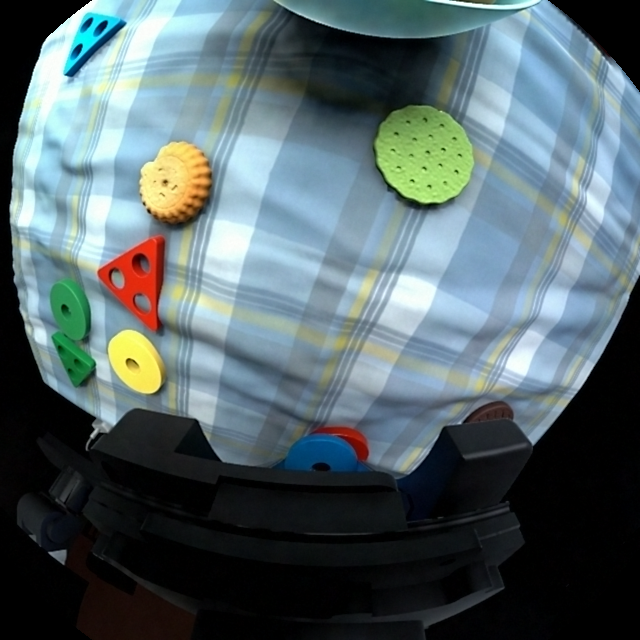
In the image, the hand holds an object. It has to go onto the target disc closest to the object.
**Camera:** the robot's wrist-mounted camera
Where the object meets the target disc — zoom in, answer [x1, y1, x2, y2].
[230, 370, 420, 560]
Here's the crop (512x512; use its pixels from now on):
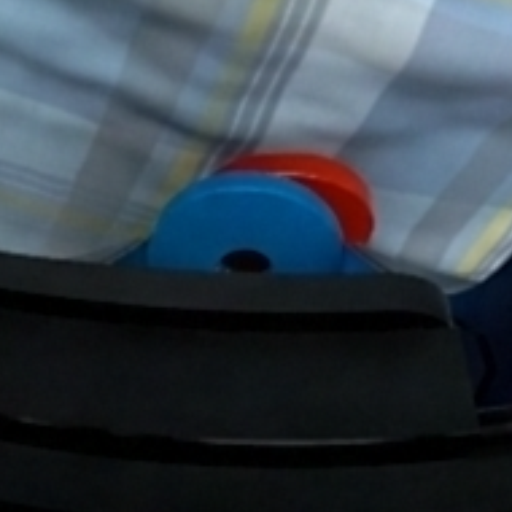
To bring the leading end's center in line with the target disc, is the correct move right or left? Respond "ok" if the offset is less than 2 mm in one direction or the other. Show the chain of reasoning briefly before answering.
Leading end at (245, 253), target disc at (284, 230)
Gap along the axis ≈ 12.5 mm
Pushed straight on, it lands at (248, 212)
Its miss has a component of 37.0 px left
Scale that way ≈ 4.08 px/mm
Offset = 37.0 / 4.08 = 9.1 mm
Answer: Right
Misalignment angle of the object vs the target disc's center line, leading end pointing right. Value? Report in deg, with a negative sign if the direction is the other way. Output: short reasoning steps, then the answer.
Leading end at (245, 253)
10 mm back along its center line: (244, 277)
If it were straight, that would be at (243, 288)
The difference has a component of 1.0 px right
At about 4.56 px/mm, that's 1.0 / 4.56 = 0.2 mm
Its back end leans asin(0.2 / 10) = 1° that way, so its leading end points left
Answer: -1
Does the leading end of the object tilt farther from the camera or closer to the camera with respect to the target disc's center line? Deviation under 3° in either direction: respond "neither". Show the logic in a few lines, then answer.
If it were straight, the object would be seen about 56° from end-on
It's seen about 34° from end-on
Its back end leans 56 - 34 = 22° closer to the camera, so its leading end points farther from the camera
Answer: Farther
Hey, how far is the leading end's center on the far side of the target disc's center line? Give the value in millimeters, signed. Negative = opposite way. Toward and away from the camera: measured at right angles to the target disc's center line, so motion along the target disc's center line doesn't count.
-7.6
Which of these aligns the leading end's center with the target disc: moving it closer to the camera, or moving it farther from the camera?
Farther
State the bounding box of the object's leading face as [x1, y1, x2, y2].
[149, 170, 343, 324]
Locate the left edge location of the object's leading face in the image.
(148, 248)
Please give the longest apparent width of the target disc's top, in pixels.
181 px
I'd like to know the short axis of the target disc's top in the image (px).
102 px
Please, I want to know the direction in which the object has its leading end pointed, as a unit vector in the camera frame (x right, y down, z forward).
[0.03, -0.06, 1.00]
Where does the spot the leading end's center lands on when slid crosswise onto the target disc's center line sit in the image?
(284, 271)
